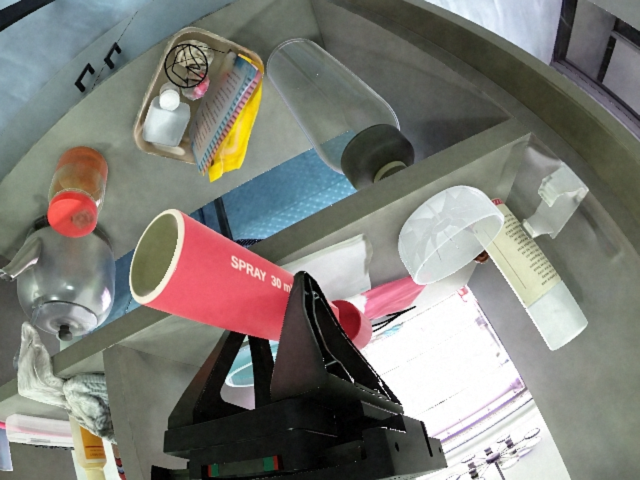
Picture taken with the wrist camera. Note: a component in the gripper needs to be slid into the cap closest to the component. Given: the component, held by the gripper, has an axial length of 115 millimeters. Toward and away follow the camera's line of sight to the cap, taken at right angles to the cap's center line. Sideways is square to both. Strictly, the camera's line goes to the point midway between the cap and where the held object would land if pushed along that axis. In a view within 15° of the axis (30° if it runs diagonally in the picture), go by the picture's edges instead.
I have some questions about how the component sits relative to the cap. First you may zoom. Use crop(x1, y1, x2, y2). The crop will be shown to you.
crop(190, 210, 410, 430)
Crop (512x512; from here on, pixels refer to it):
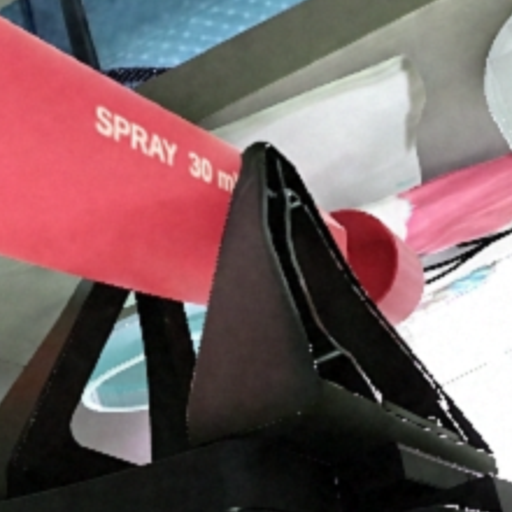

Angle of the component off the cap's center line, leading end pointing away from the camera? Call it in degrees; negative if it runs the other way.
-6

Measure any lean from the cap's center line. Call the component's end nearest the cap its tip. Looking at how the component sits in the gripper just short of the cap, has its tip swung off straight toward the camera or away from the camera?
Its tip has swung 6° toward the camera.

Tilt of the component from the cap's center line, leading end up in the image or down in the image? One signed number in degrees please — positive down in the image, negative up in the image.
-5

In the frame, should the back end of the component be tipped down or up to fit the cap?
up

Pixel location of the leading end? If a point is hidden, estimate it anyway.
(302, 257)

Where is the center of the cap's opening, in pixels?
(343, 263)

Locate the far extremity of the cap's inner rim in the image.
(301, 240)

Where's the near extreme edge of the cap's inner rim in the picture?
(388, 287)

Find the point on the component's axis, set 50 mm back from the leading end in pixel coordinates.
(180, 213)

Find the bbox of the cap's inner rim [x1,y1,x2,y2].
[294, 212, 395, 315]

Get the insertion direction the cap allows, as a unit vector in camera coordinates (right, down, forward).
[0.38, 0.43, 0.82]

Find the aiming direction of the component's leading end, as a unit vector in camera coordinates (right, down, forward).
[0.50, 0.39, 0.77]

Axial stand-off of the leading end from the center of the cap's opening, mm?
28 mm

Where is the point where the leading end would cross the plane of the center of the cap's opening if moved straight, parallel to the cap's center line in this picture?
(338, 277)

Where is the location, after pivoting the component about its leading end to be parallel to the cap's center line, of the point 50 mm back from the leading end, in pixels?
(208, 206)
